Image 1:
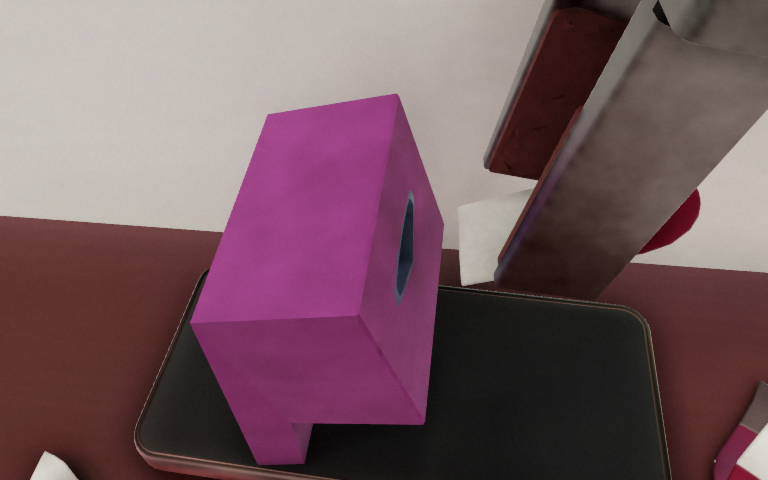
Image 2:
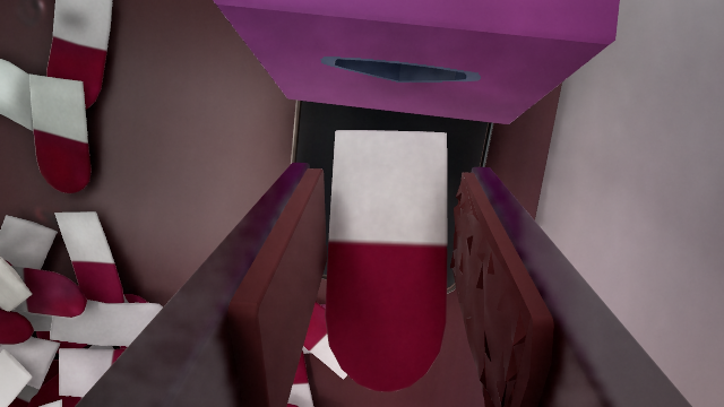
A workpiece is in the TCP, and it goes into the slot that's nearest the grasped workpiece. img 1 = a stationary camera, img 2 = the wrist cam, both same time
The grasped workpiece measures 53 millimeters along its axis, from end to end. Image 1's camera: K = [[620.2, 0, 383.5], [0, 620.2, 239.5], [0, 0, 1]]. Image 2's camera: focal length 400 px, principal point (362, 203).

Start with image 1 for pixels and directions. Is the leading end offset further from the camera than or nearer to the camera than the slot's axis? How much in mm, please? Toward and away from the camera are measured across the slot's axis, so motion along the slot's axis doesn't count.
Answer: Further, 0.1 mm
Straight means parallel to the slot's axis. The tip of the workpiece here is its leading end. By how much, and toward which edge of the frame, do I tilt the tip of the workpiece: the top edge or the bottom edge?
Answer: 7° toward the top edge
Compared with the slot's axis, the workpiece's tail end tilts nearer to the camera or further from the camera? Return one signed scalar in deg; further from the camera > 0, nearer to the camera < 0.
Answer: 0
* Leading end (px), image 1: (460, 246)
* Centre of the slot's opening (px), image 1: (407, 248)
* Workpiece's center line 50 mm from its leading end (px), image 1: (682, 199)
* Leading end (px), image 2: (390, 133)
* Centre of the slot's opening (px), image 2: (399, 72)
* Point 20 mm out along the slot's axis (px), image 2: (387, 162)
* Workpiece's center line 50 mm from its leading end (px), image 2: (383, 372)
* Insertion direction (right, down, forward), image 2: [0.13, -0.99, 0.04]
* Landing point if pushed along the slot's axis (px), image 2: (398, 73)
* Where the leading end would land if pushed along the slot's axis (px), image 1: (407, 250)
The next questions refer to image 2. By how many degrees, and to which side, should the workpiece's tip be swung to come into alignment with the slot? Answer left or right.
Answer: 6 degrees, right
